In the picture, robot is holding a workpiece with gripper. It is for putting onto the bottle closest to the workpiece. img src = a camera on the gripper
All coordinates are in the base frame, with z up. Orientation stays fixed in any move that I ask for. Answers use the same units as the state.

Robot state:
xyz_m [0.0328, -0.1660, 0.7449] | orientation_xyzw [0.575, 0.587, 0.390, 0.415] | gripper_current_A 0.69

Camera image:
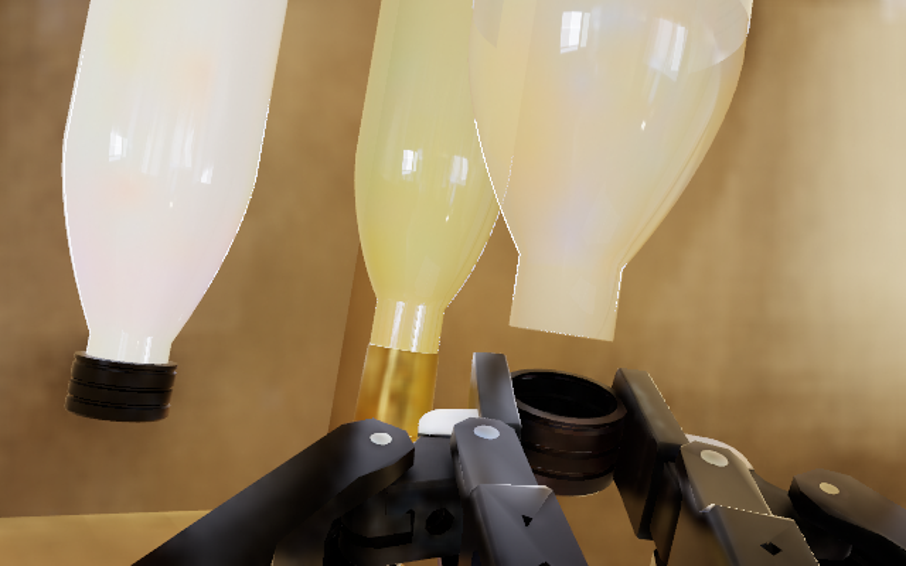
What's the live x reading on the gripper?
0.0328

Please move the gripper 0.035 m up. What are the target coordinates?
[0.0328, -0.1660, 0.7799]
